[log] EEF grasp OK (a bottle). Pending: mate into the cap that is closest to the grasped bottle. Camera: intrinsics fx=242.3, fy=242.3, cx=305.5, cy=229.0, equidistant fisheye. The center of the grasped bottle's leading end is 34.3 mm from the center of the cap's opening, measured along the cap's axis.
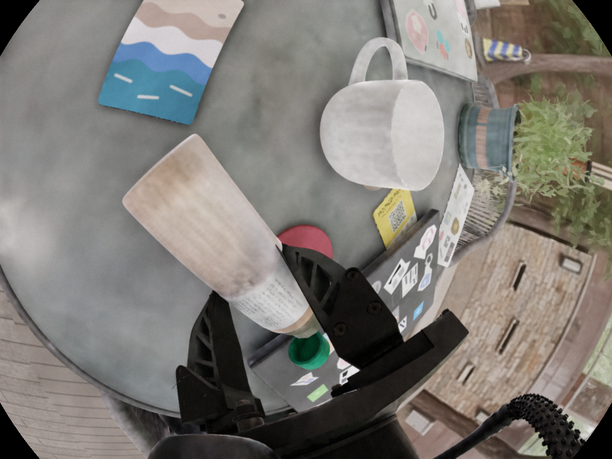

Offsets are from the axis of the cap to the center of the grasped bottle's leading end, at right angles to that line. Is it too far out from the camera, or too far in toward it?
Too far in toward the camera, 10.9 mm.
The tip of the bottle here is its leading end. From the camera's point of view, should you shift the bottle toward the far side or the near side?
The far side
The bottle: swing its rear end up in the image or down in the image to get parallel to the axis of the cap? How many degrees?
1° up
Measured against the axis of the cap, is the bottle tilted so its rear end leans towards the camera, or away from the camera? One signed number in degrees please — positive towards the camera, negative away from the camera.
7
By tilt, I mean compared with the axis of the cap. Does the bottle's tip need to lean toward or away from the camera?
It needs to lean toward the camera.
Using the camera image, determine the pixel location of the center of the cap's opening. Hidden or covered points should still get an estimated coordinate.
x=304, y=346
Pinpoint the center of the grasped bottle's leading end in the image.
x=305, y=320
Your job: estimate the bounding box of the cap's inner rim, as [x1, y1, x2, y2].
[290, 331, 319, 361]
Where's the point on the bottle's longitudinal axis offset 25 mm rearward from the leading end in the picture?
x=291, y=307
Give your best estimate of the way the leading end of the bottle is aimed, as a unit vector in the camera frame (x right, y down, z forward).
[0.46, 0.67, 0.58]
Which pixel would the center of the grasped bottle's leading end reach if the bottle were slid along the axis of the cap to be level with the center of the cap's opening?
x=324, y=336
